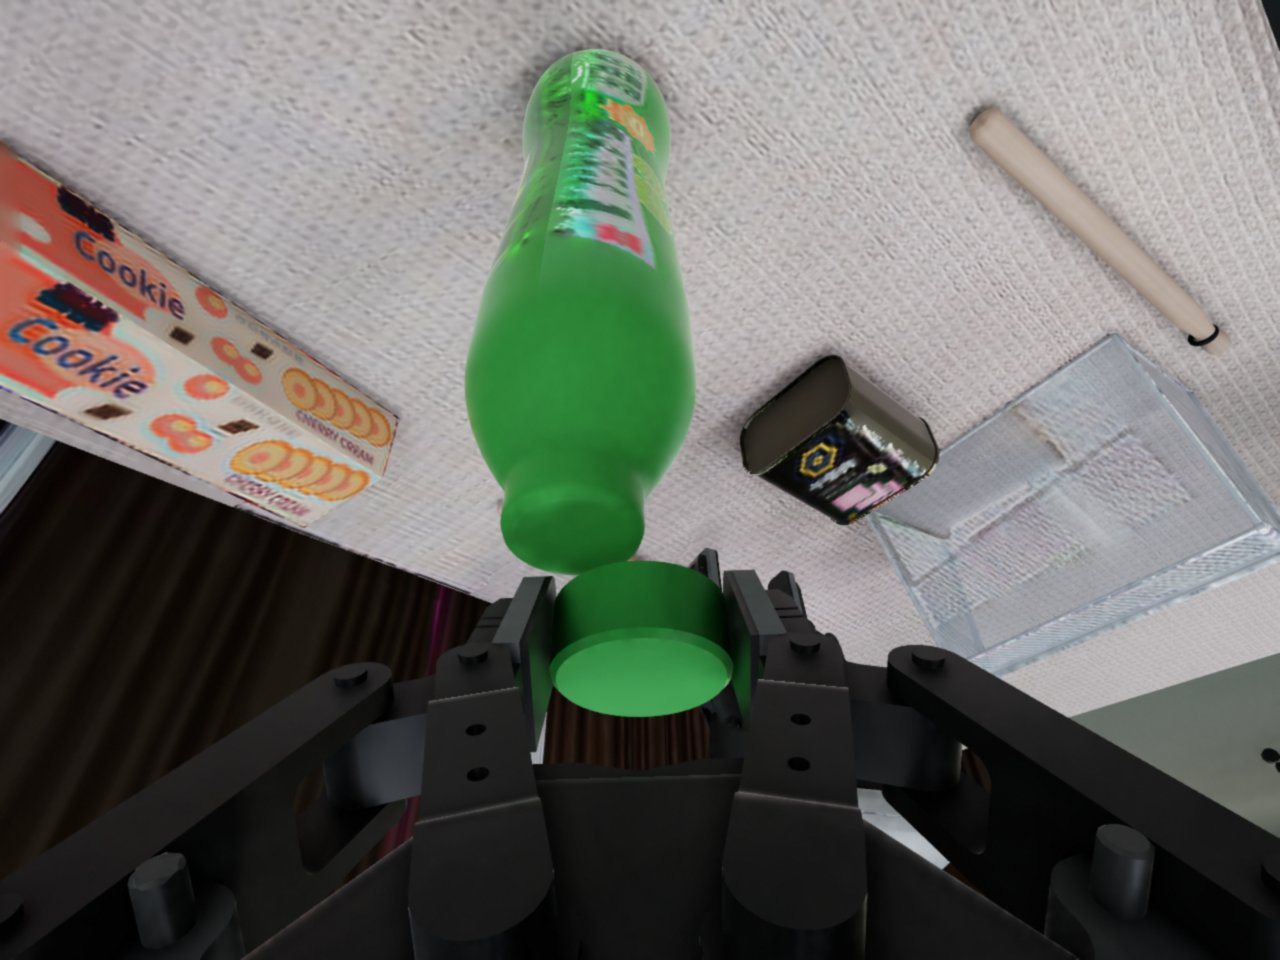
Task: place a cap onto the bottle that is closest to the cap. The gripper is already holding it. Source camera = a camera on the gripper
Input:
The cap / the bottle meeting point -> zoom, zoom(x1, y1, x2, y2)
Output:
zoom(450, 320, 880, 750)
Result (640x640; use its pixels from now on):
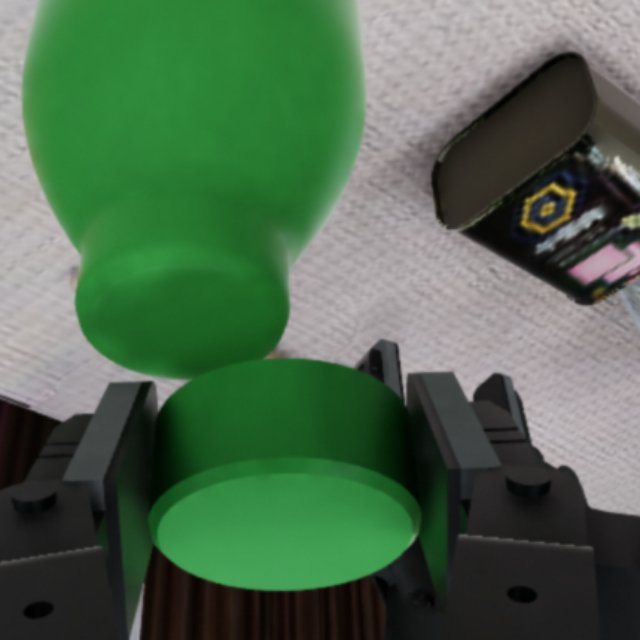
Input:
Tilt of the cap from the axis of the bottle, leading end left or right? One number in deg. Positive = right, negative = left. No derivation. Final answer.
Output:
-0.3
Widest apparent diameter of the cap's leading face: 255 px
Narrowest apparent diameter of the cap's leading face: 137 px
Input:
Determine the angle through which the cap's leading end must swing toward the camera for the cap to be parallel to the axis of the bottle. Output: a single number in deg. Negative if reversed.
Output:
1.0
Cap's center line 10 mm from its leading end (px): (284, 490)
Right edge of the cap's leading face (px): (409, 434)
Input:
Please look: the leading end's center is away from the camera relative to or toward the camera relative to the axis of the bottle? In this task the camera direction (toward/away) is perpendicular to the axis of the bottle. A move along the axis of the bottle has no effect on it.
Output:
Away
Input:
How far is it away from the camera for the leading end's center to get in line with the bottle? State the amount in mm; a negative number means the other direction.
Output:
-10.4
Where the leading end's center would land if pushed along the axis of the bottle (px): (281, 362)
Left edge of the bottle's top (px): (75, 320)
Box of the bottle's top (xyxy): [76, 254, 287, 381]
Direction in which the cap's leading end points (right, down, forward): [-0.02, -0.74, 0.68]
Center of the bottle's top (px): (182, 322)
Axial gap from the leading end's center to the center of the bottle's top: 13.3 mm
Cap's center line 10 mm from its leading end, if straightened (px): (283, 491)
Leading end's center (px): (282, 432)
